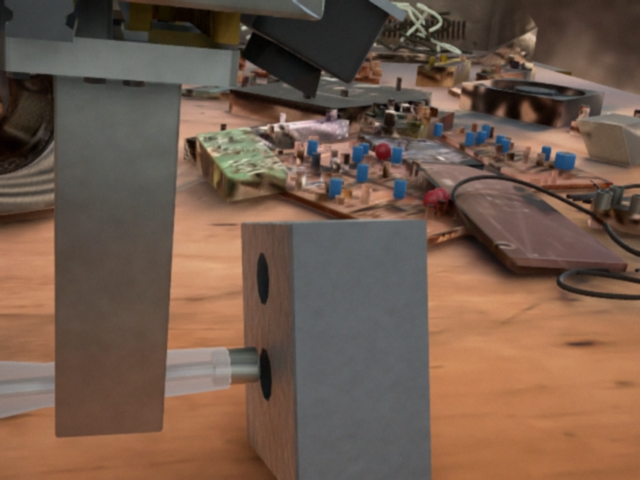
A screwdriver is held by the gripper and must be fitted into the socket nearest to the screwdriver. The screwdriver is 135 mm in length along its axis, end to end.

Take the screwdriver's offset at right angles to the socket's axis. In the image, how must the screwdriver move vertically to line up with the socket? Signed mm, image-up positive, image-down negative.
-2.6 mm

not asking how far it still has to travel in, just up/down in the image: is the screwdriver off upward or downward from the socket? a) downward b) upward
b

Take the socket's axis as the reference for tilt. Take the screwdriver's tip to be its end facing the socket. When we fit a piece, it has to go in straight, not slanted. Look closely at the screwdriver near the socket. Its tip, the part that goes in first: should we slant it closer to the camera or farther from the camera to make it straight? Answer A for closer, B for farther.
B

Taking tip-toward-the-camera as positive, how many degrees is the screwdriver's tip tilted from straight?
2 degrees

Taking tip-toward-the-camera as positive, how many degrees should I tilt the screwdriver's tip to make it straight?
-2 degrees

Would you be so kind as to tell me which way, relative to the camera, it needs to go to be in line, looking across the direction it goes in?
Away from the camera

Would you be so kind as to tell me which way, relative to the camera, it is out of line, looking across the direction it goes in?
Toward the camera
